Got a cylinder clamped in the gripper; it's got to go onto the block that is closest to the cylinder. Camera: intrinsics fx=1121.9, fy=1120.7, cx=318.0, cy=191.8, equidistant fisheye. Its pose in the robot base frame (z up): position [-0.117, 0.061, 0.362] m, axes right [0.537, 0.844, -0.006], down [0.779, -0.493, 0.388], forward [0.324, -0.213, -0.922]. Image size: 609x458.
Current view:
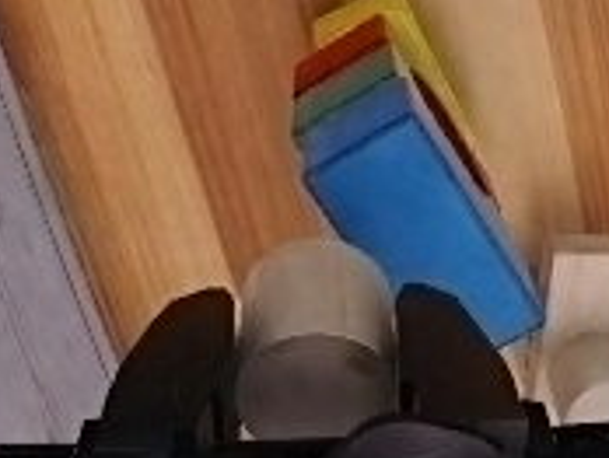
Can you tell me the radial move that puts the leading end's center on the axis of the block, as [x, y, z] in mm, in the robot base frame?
[16.9, 18.0, 0.0]
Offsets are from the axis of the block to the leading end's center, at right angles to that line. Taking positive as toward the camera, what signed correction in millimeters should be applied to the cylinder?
-7.0 mm
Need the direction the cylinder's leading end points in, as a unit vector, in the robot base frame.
[-0.09, 0.05, -0.99]
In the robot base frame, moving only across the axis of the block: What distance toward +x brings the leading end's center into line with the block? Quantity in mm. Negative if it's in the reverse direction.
16.9
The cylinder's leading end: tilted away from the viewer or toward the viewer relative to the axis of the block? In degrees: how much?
Toward, 6°
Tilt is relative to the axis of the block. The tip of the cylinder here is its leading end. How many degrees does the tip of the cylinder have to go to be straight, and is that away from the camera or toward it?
6°, away from the camera
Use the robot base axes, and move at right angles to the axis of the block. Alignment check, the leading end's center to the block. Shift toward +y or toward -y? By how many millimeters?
+y, 18.0 mm
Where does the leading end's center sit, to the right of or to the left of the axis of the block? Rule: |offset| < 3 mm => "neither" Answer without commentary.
Left
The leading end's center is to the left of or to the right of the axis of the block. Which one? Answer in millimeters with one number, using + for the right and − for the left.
-23.6
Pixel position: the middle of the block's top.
(429, 256)
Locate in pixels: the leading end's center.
(316, 299)
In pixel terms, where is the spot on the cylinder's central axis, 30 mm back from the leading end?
(316, 399)
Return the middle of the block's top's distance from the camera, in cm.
24.4 cm
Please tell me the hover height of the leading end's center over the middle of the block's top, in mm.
28.4 mm
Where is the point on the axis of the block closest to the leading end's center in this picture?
(441, 320)
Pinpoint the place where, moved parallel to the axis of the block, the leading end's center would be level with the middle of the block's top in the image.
(317, 236)
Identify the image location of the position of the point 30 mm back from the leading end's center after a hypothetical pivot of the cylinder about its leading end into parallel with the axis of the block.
(315, 383)
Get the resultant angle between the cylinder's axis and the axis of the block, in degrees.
6°
